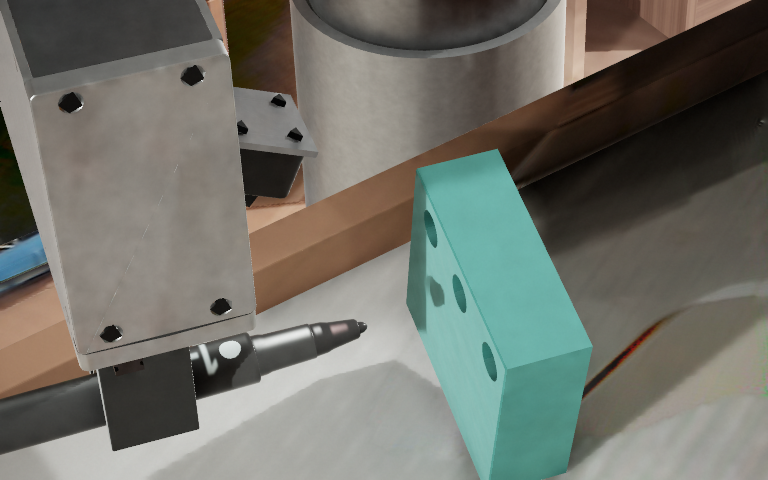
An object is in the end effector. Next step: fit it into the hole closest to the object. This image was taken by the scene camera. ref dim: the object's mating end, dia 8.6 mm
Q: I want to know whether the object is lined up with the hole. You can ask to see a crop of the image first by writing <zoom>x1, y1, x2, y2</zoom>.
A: <zoom>280, 150, 560, 430</zoom>
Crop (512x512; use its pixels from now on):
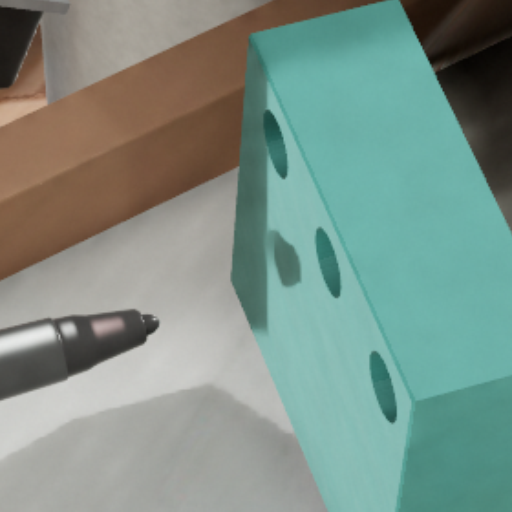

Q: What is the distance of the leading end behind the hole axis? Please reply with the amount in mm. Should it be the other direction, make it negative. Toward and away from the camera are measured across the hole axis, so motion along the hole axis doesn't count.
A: -2
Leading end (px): (159, 320)
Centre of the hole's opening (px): (328, 262)
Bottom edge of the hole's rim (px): (337, 298)
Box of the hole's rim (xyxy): [315, 226, 341, 298]
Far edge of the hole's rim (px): (319, 265)
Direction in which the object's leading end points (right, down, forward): [0.95, -0.25, 0.19]
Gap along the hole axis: 31 mm
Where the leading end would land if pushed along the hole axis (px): (333, 275)
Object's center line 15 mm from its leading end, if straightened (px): (72, 343)
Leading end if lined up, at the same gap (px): (154, 308)
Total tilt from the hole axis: 2°
